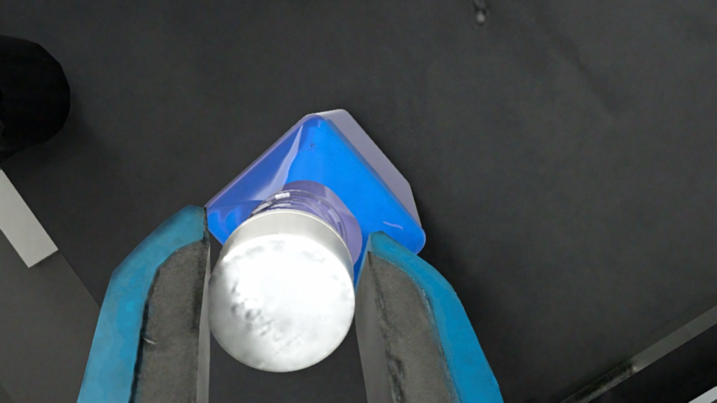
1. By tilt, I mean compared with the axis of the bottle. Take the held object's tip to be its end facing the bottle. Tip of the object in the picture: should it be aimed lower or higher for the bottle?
lower
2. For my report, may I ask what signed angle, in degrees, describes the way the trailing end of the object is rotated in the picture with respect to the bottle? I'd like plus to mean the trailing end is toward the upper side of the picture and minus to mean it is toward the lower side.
-3°
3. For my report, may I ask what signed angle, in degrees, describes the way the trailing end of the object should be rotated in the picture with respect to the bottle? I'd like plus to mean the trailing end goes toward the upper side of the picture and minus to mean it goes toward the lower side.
+3°
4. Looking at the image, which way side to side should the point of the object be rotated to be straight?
Right
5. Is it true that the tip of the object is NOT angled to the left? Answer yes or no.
no
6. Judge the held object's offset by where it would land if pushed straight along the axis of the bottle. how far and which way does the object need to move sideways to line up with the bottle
4.2 mm left
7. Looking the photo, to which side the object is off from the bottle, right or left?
Right
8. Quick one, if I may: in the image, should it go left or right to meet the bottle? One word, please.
left
